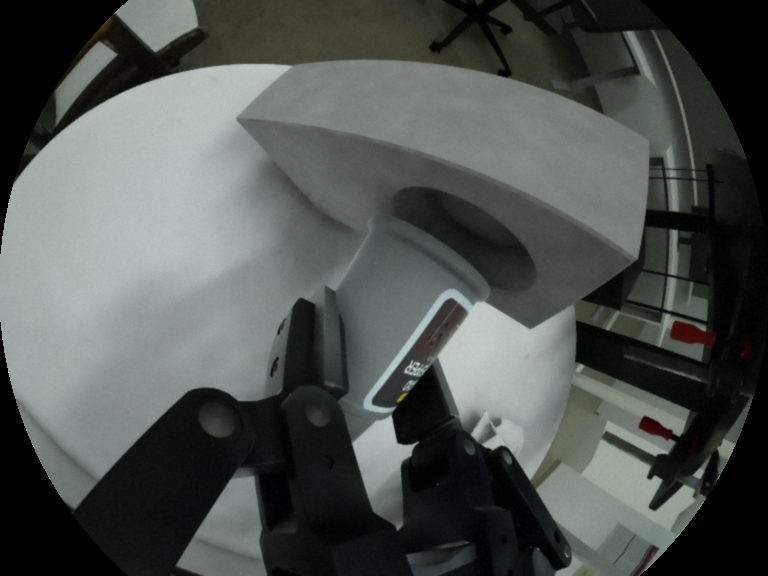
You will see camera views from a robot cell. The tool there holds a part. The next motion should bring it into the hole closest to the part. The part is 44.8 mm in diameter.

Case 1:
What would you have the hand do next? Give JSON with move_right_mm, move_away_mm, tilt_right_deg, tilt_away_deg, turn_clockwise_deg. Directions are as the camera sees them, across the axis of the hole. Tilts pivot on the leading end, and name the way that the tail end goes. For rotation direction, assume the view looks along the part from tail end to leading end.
{"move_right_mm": 5.9, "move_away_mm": -12.7, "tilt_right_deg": 1, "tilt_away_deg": -6, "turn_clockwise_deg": 0}
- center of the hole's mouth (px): [461, 245]
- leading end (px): [431, 254]
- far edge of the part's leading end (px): [427, 264]
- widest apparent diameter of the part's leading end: 140 px
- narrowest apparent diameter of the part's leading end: 28 px
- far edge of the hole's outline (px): [446, 263]
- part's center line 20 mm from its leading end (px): [396, 305]
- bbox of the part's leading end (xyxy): [374, 211, 491, 293]
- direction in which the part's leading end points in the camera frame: [0.57, -0.82, -0.02]
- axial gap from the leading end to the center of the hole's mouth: 3 mm
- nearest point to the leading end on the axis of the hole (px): [455, 254]
